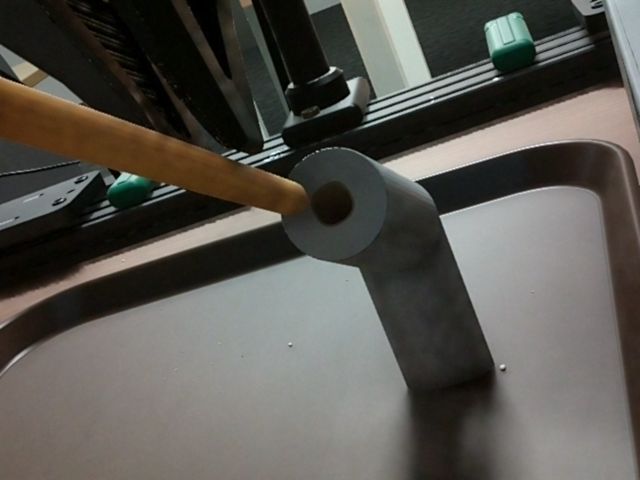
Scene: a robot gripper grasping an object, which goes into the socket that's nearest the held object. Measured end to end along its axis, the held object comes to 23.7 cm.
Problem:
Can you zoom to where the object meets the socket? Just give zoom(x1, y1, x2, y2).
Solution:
zoom(240, 120, 400, 280)
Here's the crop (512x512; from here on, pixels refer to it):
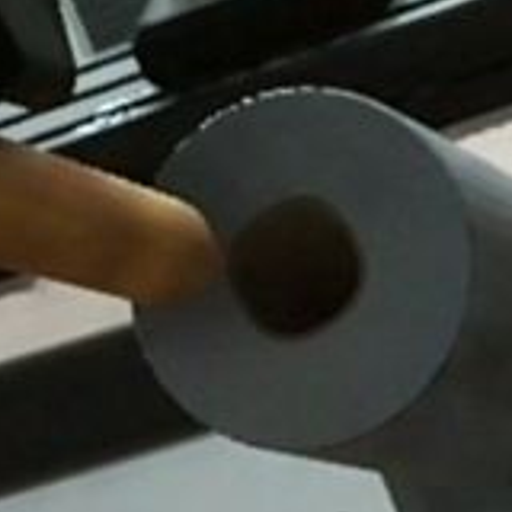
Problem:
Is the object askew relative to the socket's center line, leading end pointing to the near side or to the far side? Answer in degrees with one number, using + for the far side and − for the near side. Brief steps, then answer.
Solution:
Leading end at [177, 257]
20 mm back along its center line: [67, 223]
If it were straight, that would be at [69, 221]
The difference has a component of 1.2 px to the far side
At about 13.71 px/mm, that's 1.2 / 13.71 = 0.1 mm
Its back end leans asin(0.1 / 20) = 0° that way
Answer: 0
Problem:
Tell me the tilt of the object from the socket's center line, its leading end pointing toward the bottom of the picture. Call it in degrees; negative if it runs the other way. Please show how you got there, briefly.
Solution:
Leading end at [177, 257]
20 mm back along its center line: [67, 223]
If it were straight, that would be at [69, 221]
The difference has a component of 2.0 px toward the bottom of the picture
At about 15.0 px/mm, that's 2.0 / 15.0 = 0.1 mm
Its back end leans asin(0.1 / 20) = 0° that way
Answer: 0
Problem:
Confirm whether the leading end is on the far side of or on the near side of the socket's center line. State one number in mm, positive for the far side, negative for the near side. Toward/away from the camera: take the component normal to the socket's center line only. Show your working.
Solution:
Leading end at [177, 257], socket at [296, 269]
Gap along the axis ≈ 10.6 mm
Pushed straight in, it lands at [227, 274]
Its miss has a component of 63.0 px to the far side
Scale that way ≈ 12.49 px/mm
Offset = 63.0 / 12.49 = 5.0 mm
Answer: 5.0
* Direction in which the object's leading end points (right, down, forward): [0.34, 0.08, 0.94]
